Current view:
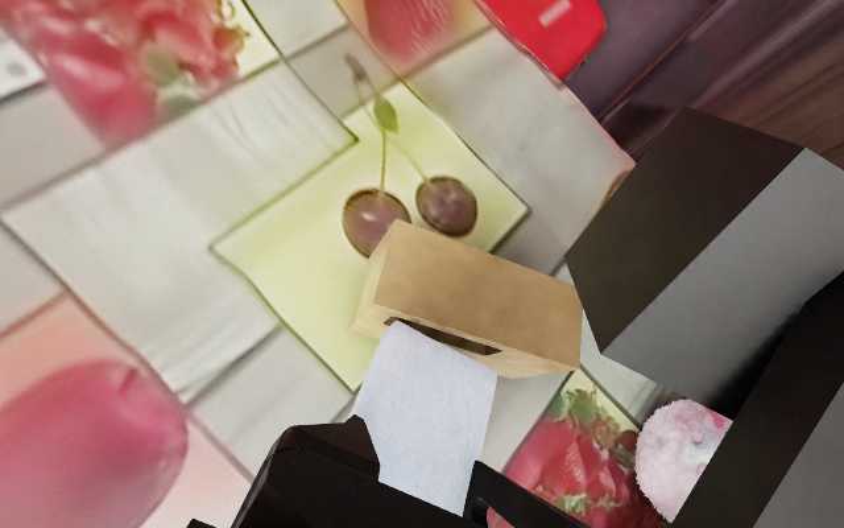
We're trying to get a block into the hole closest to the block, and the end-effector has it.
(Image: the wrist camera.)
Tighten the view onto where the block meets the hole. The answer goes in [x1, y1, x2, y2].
[310, 228, 610, 528]
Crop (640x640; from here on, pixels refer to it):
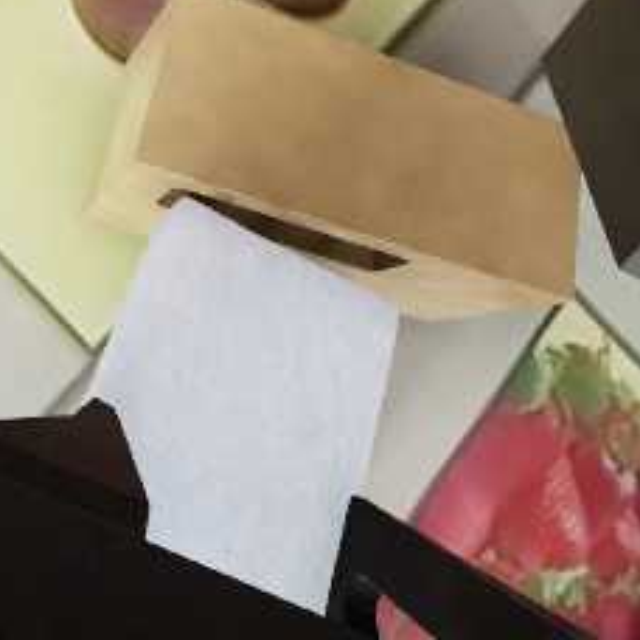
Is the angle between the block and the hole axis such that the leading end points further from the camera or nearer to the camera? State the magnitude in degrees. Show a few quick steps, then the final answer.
If it were straight, the block would be seen about 77° from end-on
It's seen about 64° from end-on
Its tail end leans 77 - 64 = 13° nearer to the camera, so its leading end points further from the camera
Answer: 13° further
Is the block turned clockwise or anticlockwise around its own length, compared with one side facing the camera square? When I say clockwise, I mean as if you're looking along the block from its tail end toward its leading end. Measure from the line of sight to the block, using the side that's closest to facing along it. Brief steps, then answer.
Across its leading end, its midline runs from [170, 204] to [383, 314]
Square to the camera, that would run from [162, 222] to [400, 301]
So it's rolled about 20° clockwise
Answer: clockwise
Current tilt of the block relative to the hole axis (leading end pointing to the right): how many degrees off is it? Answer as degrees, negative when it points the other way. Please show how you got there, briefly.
Leading end at [279, 261]
50 mm back along its center line: [200, 518]
If it were straight, that would be at [226, 530]
The difference has a component of 27.1 px to the left
At about 5.69 px/mm, that's 27.1 / 5.69 = 4.8 mm
Its tail end leans asin(4.8 / 50) = 6° that way, so its leading end points to the right
Answer: 6
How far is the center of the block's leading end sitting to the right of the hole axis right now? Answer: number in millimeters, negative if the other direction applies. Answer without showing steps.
0.6
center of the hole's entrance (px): [282, 232]
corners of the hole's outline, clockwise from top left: [152, 204], [176, 185], [415, 261], [373, 272]
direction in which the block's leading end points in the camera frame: [0.30, -0.75, 0.58]
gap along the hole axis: 6.0 mm
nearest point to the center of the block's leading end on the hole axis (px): [276, 261]
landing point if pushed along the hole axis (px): [285, 232]
